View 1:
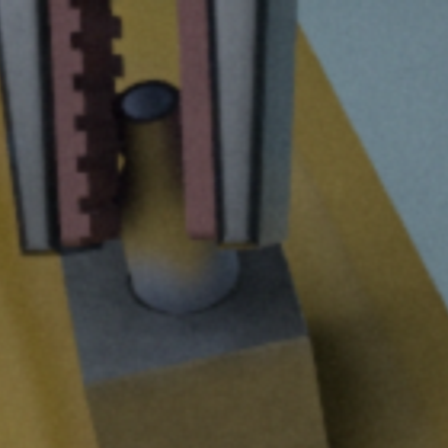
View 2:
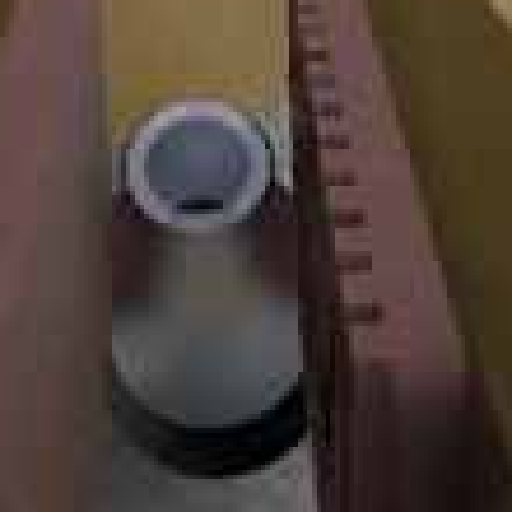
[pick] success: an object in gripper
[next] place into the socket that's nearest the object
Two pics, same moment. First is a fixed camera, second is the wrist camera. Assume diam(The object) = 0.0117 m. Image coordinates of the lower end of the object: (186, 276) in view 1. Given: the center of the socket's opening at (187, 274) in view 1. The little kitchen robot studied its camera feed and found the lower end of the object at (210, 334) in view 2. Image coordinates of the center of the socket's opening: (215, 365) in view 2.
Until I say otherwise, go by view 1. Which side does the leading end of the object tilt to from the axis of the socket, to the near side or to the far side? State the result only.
far side
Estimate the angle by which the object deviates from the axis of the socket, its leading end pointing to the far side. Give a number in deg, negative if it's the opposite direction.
4.4
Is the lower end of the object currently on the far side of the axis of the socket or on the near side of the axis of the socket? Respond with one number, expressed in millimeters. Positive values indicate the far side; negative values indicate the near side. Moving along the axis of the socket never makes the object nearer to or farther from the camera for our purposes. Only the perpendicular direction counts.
-1.7
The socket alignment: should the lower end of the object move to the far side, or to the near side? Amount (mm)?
1.7 mm to the far side
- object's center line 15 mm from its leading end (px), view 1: (163, 174)
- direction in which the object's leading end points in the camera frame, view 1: [0.12, 0.65, 0.75]
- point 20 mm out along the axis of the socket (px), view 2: (209, 274)
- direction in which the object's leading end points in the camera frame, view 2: [0.04, 0.30, 0.95]
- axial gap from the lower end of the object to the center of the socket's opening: 1.1 mm
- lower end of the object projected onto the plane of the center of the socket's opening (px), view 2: (210, 338)
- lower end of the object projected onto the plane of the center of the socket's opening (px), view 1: (187, 284)
